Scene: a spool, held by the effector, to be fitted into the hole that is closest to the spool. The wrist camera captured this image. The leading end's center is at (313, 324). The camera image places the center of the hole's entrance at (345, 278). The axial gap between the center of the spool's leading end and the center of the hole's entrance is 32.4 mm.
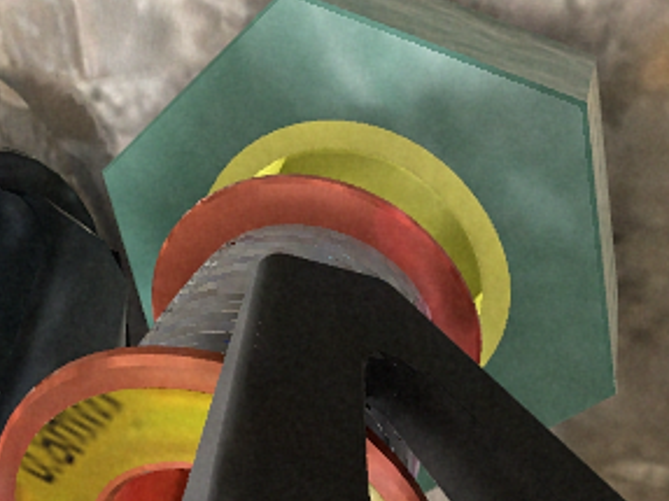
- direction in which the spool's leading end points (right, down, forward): [0.25, -0.49, 0.83]
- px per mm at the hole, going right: 5.5
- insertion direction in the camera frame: [0.32, -0.39, 0.86]
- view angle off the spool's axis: 36°
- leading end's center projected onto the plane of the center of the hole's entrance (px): (371, 242)
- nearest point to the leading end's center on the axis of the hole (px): (282, 365)

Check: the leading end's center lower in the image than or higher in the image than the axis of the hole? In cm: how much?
higher, 0.75 cm

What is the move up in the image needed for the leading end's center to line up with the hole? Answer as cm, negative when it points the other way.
-0.75

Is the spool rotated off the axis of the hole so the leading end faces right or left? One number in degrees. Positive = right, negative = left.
-4

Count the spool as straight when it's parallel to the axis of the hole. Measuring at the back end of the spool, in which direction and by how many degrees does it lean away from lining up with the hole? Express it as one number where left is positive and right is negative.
-4°

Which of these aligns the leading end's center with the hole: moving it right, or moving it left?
left

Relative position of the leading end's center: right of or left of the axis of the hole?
right

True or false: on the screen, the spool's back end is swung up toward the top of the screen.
False

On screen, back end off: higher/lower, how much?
Lower, 6°
